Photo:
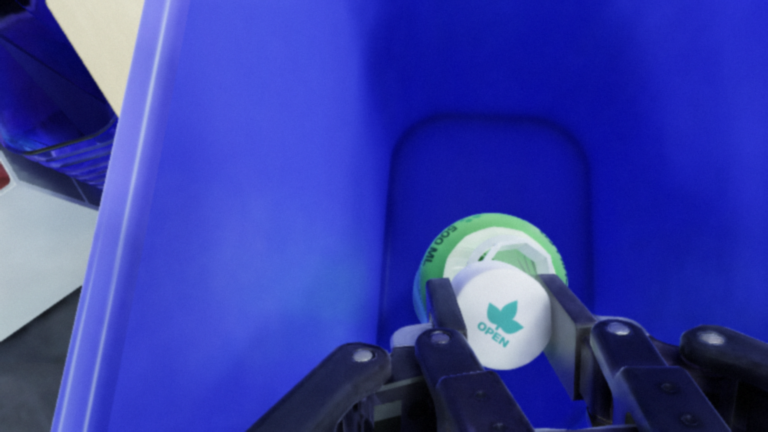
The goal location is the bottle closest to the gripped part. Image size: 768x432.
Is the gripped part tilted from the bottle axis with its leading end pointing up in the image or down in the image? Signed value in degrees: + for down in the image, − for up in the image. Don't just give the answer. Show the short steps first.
Leading end at (489, 305)
20 mm back along its center line: (502, 318)
If it were straight, that would be at (500, 304)
The difference has a component of 14.7 px down in the image
At about 3.53 px/mm, that's 14.7 / 3.53 = 4.2 mm
Its rear end leans asin(4.2 / 20) = 12° that way, so its leading end points up in the image
Final answer: -12

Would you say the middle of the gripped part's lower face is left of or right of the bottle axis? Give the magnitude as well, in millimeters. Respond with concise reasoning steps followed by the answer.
Leading end at (489, 305), bottle at (519, 273)
Gap along the axis ≈ 5.3 mm
Pushed straight on, it lands at (486, 306)
Its miss has a component of 33.5 px left
Scale that way ≈ 2.99 px/mm
Offset = 33.5 / 2.99 = 11.2 mm
Final answer: left, 11.2 mm

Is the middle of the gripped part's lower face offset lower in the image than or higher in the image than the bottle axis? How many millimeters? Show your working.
Leading end at (489, 305), bottle at (519, 273)
Gap along the axis ≈ 5.3 mm
Pushed straight on, it lands at (486, 306)
Its miss has a component of 32.6 px down in the image
Scale that way ≈ 2.99 px/mm
Offset = 32.6 / 2.99 = 10.9 mm
Final answer: lower, 10.9 mm
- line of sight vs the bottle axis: 13°
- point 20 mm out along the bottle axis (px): (533, 267)
